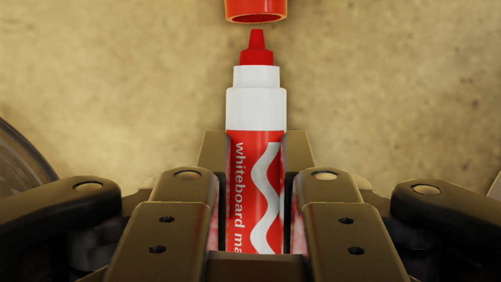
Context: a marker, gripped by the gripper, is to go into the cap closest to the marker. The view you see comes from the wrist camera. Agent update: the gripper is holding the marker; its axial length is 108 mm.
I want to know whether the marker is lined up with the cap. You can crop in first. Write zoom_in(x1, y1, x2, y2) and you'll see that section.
zoom_in(180, 0, 350, 170)
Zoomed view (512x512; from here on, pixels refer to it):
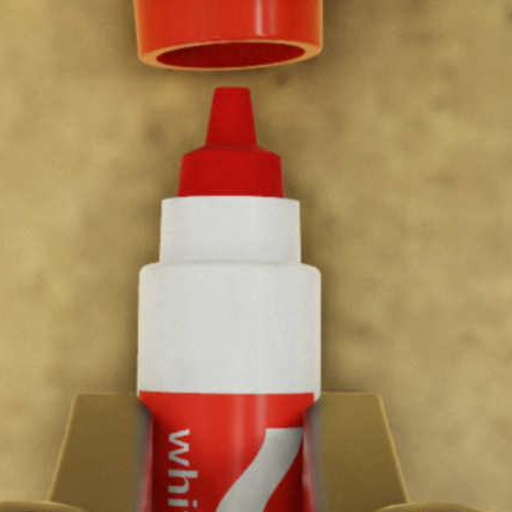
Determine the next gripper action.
Swing the marker's rear end 3.2 deg right, pivoting on its leading end. Then slide it straight in.
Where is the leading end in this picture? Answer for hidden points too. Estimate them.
(231, 89)
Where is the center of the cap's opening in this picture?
(230, 55)
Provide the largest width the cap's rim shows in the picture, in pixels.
150 px
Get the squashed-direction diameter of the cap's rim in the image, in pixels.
25 px
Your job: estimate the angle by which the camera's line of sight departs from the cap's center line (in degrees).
80.6 deg
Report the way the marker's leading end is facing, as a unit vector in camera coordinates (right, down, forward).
[0.01, -1.00, -0.05]
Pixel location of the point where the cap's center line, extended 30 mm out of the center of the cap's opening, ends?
(245, 391)
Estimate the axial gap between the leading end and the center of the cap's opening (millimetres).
3 mm
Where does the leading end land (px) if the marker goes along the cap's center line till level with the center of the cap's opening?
(230, 56)
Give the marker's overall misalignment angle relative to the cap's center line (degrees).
3.2 deg
